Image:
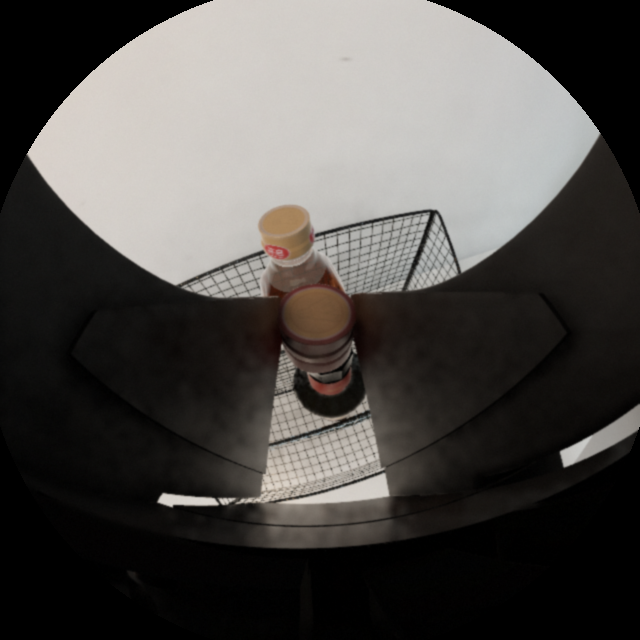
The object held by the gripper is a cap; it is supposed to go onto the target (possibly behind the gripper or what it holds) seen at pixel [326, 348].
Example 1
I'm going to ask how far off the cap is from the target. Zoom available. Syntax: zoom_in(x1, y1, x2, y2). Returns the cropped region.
zoom_in(260, 300, 400, 440)
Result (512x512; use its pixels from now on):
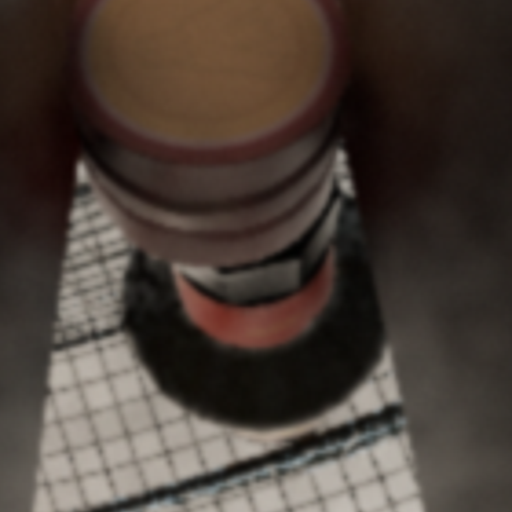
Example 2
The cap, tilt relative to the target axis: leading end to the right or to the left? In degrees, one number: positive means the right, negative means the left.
-5
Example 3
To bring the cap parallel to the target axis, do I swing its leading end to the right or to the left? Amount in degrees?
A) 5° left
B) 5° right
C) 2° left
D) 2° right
B
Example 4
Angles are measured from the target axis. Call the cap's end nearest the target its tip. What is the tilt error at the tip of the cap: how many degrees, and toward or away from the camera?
11° toward the camera
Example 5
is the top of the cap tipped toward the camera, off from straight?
no
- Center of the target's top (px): (241, 177)
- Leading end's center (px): (211, 162)
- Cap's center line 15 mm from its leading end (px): (208, 93)
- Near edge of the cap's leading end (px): (236, 271)
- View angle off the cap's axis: 32°
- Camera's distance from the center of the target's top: 11.5 cm
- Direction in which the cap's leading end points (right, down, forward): [0.02, 0.62, 0.78]
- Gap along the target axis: 5.3 mm
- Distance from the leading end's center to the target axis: 3.6 mm
